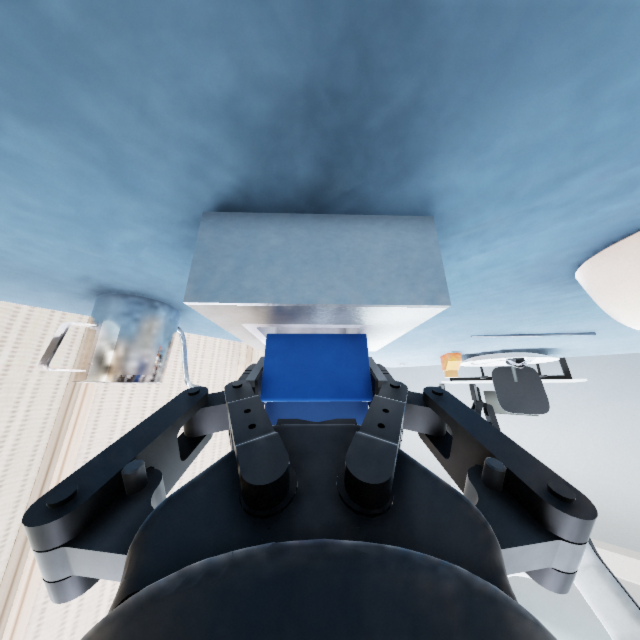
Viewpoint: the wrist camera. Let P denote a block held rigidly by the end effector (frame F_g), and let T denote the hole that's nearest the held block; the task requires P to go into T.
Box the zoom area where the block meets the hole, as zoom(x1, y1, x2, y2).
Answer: zoom(210, 240, 460, 490)
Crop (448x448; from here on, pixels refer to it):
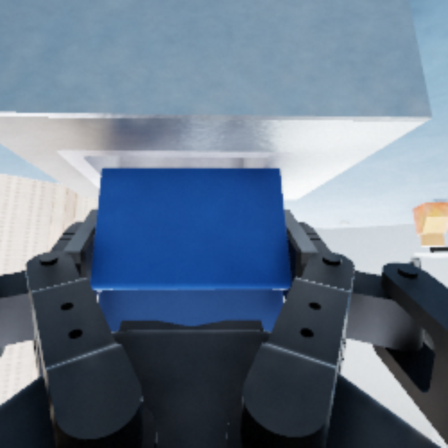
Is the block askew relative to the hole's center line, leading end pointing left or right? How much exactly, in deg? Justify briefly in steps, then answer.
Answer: Leading end at [190, 192]
50 mm back along its center line: [190, 323]
If it were straight, that would be at [189, 321]
The difference has a component of 0.9 px right
At about 2.65 px/mm, that's 0.9 / 2.65 = 0.3 mm
Its back end leans asin(0.3 / 50) = 0° that way
So: 0°
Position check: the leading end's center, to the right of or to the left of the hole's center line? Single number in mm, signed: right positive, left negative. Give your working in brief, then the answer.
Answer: Leading end at [190, 192], hole at [178, 177]
Gap along the axis ≈ 5.5 mm
Pushed straight in, it lands at [190, 179]
Its miss has a component of 12.0 px right
Scale that way ≈ 2.36 px/mm
Offset = 12.0 / 2.36 = 5.1 mm
So: 5.1
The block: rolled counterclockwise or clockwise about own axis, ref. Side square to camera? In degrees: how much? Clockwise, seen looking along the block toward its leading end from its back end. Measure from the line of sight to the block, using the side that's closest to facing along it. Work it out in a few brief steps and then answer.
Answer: Across its leading end, its midline runs from [116, 192] to [265, 192]
Square to the camera, that would run from [116, 192] to [265, 192]
So it's rolled about 0°
So: 0°
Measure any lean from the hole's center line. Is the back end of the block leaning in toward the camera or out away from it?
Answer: toward
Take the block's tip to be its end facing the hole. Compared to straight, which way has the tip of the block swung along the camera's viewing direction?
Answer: Away from the camera
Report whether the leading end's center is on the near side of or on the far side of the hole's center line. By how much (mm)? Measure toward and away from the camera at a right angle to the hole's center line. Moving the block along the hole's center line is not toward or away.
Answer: Hard to tell from this view: somewhere between 5.0 mm to the near side and 10.0 mm to the far side. A closer look or another angle would help.
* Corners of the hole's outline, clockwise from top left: [81, 156], [270, 157], [244, 192], [116, 191]
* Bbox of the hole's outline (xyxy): [81, 156, 270, 192]
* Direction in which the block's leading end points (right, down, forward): [-0.01, -0.92, 0.40]
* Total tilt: 5°
